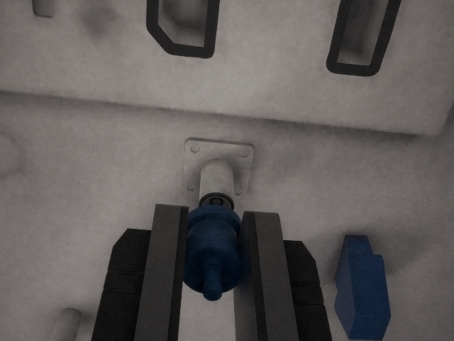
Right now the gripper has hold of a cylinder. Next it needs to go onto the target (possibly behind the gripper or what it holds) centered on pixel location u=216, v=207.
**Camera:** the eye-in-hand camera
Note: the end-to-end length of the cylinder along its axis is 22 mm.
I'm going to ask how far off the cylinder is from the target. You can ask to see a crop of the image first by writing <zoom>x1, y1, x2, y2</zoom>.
<zoom>120, 141, 320, 341</zoom>
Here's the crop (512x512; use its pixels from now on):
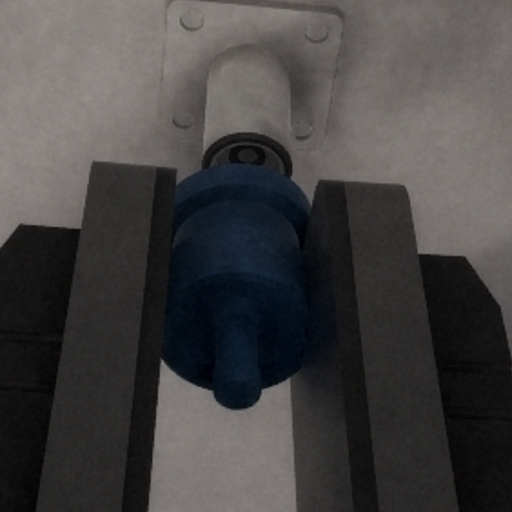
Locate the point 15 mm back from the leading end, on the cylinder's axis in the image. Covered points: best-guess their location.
(236, 332)
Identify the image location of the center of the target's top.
(247, 171)
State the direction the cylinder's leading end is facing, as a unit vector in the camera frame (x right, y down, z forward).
[-0.04, -0.48, 0.88]
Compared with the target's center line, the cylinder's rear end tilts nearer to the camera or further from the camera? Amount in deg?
6° nearer
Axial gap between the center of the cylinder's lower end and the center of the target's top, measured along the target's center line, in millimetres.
4.2 mm
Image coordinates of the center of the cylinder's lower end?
(235, 224)
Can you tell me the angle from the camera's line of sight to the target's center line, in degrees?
39
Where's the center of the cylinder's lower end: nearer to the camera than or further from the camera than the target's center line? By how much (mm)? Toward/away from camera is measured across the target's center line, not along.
2.9 mm further
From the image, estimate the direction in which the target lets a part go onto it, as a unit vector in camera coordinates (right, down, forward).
[0.00, -0.57, 0.82]
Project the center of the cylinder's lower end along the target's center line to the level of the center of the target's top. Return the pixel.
(236, 195)
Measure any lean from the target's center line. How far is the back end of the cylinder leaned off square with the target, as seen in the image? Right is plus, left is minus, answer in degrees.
2°
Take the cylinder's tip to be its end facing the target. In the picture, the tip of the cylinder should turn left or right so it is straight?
right
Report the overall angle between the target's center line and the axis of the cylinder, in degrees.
6
